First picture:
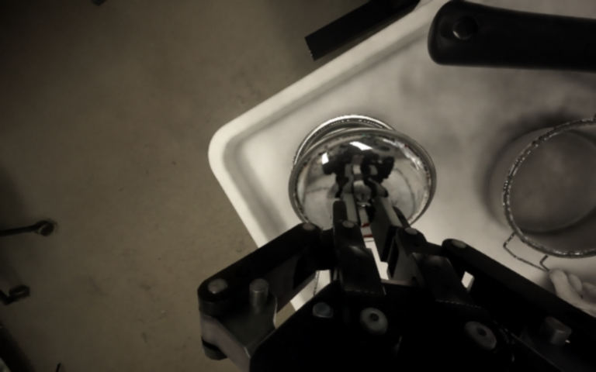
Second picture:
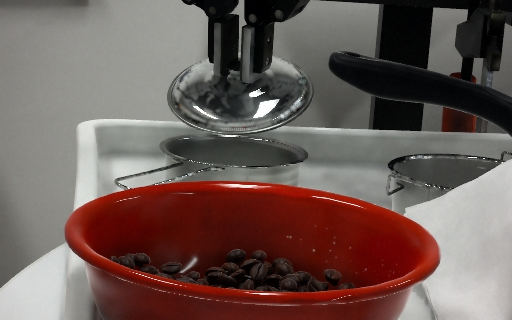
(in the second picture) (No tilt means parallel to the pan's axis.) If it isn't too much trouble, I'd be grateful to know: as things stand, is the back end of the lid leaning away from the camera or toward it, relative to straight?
Toward
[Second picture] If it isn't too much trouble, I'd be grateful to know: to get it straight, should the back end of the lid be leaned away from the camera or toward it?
Away
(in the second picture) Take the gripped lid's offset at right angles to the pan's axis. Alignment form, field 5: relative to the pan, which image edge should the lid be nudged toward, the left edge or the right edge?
Left edge
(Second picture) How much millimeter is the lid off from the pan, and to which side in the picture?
2.0 mm to the right
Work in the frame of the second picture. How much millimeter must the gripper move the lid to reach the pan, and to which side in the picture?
2.0 mm to the left
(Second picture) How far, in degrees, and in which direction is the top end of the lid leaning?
6° to the left
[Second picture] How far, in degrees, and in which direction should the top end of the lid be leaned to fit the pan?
6° to the right
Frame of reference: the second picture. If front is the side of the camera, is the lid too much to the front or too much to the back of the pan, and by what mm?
Too much to the front, 4.3 mm.
